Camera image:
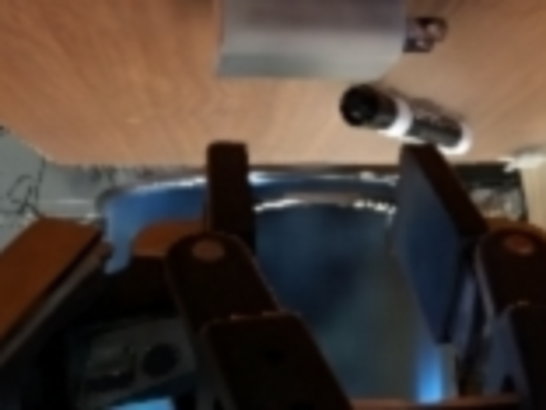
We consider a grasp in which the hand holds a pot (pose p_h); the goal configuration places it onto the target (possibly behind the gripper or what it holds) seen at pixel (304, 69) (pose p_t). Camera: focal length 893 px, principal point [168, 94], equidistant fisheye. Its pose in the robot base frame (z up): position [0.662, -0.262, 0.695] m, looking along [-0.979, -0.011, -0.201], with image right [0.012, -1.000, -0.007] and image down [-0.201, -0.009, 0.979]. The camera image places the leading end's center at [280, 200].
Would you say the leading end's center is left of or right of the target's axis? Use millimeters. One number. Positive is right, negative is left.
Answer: -6.8
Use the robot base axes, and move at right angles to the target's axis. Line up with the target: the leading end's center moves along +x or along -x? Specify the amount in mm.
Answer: Can't tell exactly from this view: probably between 6.0 mm -x and 8.0 mm +x. I'd look again from closer, or from another side.
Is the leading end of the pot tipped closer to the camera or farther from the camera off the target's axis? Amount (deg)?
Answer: 4.8° farther
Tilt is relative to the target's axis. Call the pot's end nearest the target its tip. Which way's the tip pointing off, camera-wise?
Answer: Away from the camera.
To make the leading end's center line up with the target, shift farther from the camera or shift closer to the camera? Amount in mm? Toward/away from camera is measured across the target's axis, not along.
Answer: Hard to tell from this view: somewhere between 7.0 mm closer and 11.0 mm farther. A closer look or another angle would help.
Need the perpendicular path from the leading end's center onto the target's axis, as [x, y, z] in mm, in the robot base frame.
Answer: [1.0, -6.8, 0.0]
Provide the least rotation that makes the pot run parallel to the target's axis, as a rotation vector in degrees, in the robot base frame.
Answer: [0, -5, 0]
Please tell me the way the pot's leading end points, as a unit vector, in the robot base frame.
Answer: [-0.09, 0.00, -1.00]
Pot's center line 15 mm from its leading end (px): [281, 257]
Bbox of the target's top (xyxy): [212, 55, 404, 82]
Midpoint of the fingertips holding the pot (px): [317, 186]
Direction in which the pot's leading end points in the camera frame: [0.00, -0.96, 0.28]
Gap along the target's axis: 34.9 mm
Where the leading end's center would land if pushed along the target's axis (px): [278, 70]
